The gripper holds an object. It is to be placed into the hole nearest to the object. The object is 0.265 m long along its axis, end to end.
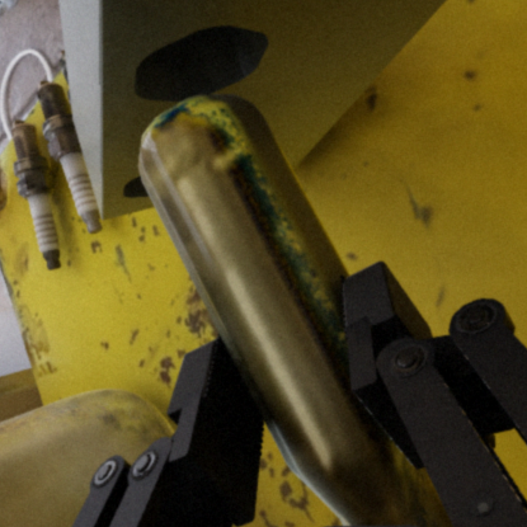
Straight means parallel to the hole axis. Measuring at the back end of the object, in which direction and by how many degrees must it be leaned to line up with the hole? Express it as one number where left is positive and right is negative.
+9°
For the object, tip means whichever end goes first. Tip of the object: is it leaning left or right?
Left.
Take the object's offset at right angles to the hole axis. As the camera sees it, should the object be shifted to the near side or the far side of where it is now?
the near side
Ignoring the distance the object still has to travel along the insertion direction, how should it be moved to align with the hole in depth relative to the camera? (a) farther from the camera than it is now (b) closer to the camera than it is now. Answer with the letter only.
b
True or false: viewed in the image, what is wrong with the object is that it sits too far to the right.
False
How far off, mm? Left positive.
7 mm
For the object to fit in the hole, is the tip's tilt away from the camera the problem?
No
